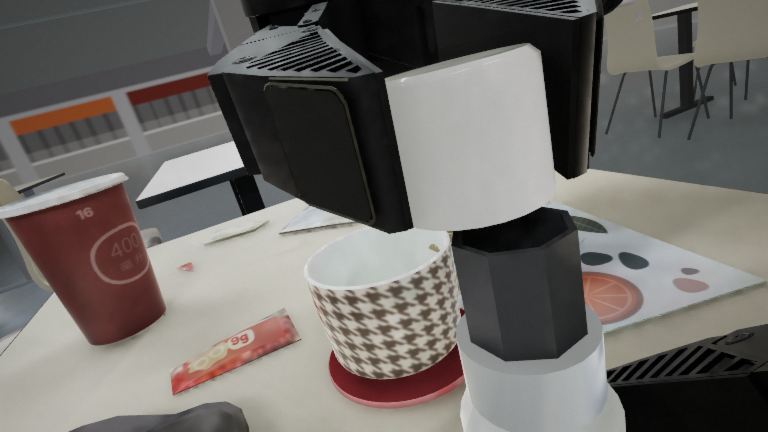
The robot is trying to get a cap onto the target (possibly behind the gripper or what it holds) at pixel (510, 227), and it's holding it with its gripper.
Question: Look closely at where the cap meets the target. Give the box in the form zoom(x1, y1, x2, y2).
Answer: zoom(330, 30, 620, 320)
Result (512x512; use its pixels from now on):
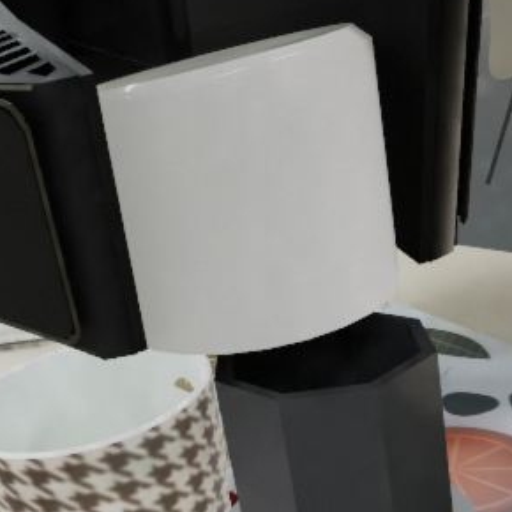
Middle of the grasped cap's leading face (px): (254, 295)
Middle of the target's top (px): (317, 349)
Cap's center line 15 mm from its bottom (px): (229, 163)
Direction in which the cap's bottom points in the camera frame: [0.24, 0.91, 0.33]
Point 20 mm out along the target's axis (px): (291, 176)
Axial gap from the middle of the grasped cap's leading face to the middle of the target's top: 8 mm
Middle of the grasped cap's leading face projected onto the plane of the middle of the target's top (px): (265, 359)
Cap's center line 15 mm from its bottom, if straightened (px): (230, 162)
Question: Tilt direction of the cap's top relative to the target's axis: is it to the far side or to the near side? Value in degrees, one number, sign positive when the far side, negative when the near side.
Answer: -1
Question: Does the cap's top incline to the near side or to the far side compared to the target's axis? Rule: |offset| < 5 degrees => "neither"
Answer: neither
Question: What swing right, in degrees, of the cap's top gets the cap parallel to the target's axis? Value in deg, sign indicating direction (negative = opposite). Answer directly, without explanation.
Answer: 0
